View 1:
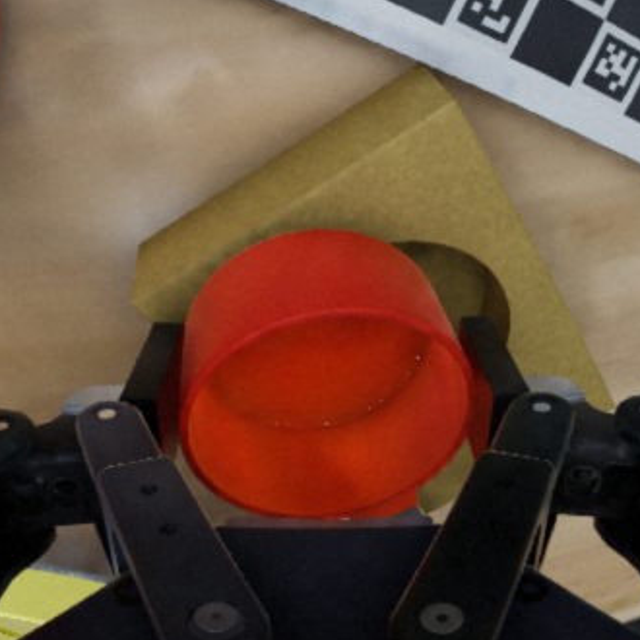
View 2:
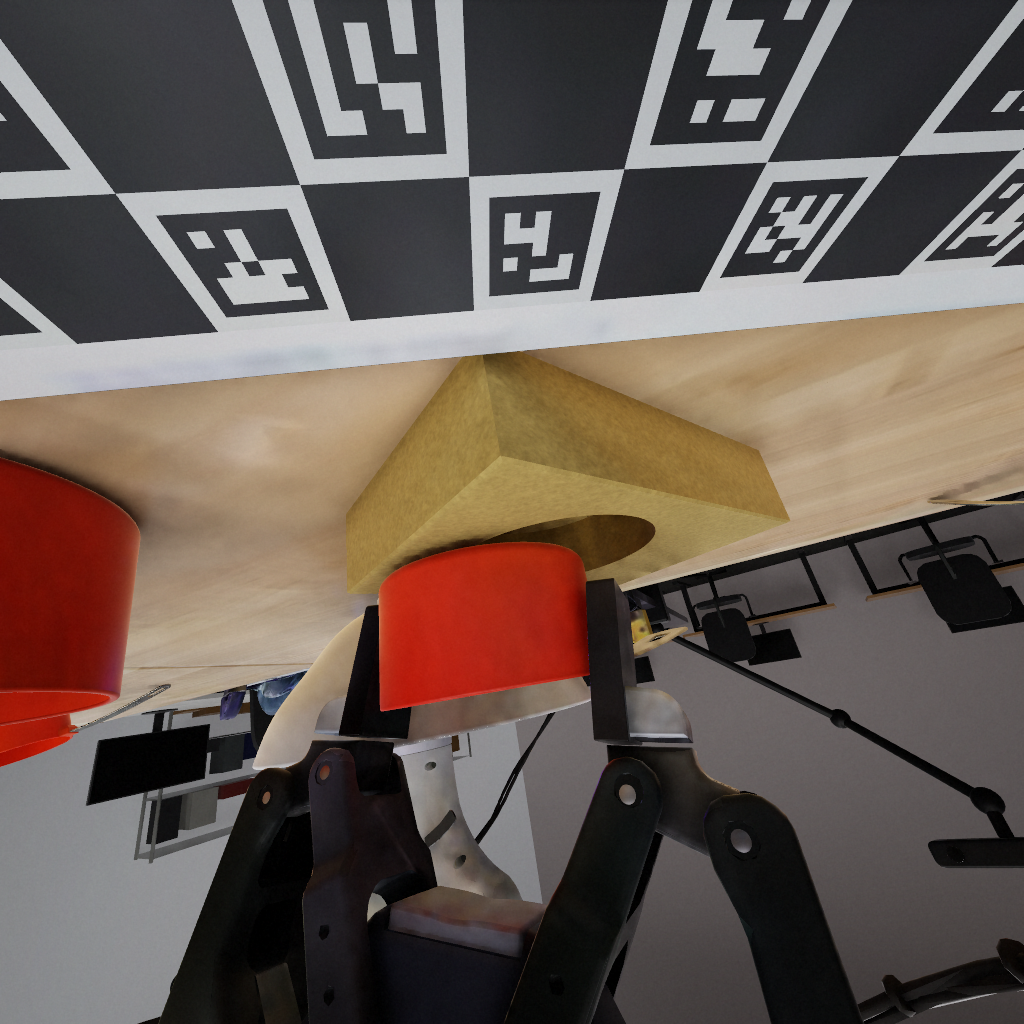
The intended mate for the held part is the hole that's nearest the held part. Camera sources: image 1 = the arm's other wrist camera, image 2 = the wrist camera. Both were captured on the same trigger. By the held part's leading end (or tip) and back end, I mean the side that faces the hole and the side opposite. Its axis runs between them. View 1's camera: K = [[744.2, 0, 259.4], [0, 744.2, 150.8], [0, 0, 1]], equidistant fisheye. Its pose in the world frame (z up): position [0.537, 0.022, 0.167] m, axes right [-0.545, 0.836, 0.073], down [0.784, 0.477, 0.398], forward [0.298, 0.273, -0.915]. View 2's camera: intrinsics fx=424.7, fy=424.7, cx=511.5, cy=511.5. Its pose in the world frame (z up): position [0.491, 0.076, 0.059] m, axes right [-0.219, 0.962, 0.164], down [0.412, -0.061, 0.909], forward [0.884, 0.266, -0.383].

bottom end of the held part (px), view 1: (311, 333)
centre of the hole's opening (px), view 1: (392, 349)
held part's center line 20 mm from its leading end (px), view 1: (323, 388)
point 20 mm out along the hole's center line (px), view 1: (411, 401)
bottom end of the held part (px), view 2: (482, 573)
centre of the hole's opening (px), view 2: (553, 556)
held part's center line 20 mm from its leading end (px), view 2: (491, 640)
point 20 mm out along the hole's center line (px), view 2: (567, 620)
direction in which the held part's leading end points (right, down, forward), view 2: [-0.16, -0.91, 0.38]
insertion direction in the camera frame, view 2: [-0.16, -0.91, 0.38]
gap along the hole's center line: 2.0 mm
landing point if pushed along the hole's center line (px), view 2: (481, 567)
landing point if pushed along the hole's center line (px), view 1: (310, 329)

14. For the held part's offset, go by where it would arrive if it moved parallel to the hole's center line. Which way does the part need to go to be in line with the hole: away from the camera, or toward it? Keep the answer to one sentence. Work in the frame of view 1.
It needs to go away from the camera.

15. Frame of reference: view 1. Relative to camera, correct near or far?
Far

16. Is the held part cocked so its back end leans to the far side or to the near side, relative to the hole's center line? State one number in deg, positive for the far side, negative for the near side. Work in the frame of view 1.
0

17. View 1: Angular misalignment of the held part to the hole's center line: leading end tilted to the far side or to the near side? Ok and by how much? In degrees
0°
